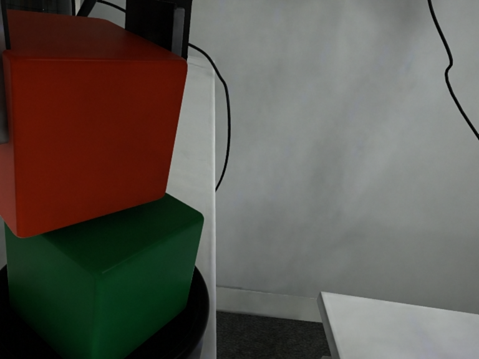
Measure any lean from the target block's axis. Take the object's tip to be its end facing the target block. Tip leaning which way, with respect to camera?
Away from the camera.

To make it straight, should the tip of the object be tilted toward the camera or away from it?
The tip should be tilted 2° toward the camera.

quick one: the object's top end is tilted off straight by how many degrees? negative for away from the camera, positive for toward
+2°

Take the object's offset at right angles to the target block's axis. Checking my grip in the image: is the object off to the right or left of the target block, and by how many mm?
Left, 15.0 mm

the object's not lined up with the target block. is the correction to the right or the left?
to the right

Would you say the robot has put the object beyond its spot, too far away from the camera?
Yes

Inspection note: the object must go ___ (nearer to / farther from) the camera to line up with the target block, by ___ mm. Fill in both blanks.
Nearer to, 6.6 mm

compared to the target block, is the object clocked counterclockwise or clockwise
clockwise

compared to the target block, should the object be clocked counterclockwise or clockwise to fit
counterclockwise

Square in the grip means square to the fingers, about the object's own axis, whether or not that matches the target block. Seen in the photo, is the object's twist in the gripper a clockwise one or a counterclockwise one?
It's a clockwise twist.

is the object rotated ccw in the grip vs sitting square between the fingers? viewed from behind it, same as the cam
no

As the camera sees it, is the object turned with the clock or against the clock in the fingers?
with
